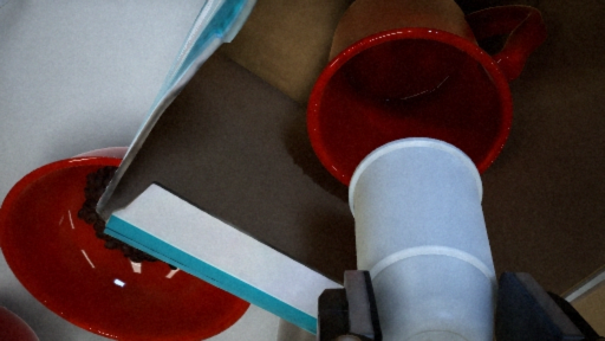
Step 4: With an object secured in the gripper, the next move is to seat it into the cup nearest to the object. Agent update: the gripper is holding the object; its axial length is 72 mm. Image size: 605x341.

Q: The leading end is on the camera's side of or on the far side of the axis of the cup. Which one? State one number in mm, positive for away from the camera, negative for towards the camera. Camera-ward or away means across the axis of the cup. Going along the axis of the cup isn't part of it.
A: -13
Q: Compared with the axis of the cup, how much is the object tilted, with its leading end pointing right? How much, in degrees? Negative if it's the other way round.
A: -1
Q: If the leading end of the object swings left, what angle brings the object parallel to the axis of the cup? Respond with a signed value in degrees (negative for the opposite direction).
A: -1
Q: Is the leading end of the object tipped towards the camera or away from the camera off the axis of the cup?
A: Away
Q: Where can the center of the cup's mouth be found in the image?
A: (407, 124)
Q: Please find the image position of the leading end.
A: (414, 191)
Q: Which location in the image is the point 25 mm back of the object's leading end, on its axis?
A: (419, 237)
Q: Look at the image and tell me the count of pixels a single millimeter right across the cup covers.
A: 2.3
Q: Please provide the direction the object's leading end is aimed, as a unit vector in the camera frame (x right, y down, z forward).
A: [0.08, -0.55, 0.83]
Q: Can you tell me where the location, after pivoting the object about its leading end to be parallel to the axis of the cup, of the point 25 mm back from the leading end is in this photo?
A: (418, 241)
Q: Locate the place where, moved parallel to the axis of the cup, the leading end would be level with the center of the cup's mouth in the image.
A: (405, 98)
